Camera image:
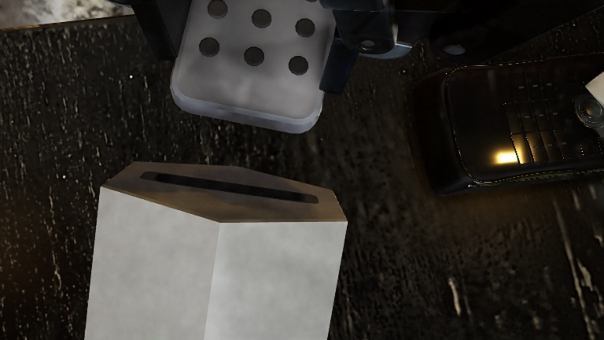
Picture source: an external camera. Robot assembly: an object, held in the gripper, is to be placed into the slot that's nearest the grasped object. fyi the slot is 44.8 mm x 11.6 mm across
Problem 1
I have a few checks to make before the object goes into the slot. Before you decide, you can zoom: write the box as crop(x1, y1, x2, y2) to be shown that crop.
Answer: crop(110, 0, 410, 300)
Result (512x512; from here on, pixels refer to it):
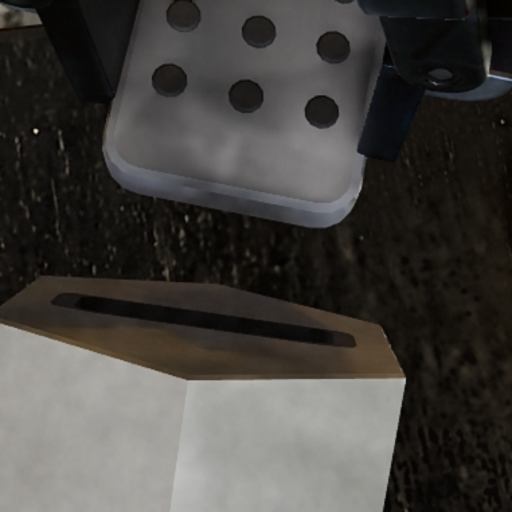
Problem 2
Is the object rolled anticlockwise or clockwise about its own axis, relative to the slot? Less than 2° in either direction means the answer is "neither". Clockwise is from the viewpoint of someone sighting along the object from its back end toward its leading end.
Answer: neither
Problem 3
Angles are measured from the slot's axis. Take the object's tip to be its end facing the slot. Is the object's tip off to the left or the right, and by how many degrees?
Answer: The left, 3.0°
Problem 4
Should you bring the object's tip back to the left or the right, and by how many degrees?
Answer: The right, 3.0°
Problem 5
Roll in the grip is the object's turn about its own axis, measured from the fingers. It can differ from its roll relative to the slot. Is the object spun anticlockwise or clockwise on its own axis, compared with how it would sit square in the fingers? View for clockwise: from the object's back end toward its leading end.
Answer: Anticlockwise
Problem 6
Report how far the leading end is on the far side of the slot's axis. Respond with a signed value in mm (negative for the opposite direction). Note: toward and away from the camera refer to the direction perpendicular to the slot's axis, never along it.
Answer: -2
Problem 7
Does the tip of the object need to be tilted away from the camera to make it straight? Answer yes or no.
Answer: yes
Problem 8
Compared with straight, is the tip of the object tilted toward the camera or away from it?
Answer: The tip is tilted 22.3° toward the camera.
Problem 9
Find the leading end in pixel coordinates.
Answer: (225, 205)
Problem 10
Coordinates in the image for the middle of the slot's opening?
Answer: (206, 320)
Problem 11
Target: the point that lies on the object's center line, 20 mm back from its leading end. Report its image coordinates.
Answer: (246, 97)
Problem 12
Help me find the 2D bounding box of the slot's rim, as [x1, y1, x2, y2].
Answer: [74, 296, 333, 343]
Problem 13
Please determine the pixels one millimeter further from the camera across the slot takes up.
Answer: 1.2
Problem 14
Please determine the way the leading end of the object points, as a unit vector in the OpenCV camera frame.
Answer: [-0.16, 0.96, -0.23]
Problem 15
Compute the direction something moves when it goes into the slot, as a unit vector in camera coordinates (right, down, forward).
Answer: [-0.16, 0.97, 0.16]
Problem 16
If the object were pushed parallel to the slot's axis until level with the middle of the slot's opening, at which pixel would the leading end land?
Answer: (208, 322)
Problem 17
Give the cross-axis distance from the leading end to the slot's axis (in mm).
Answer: 2
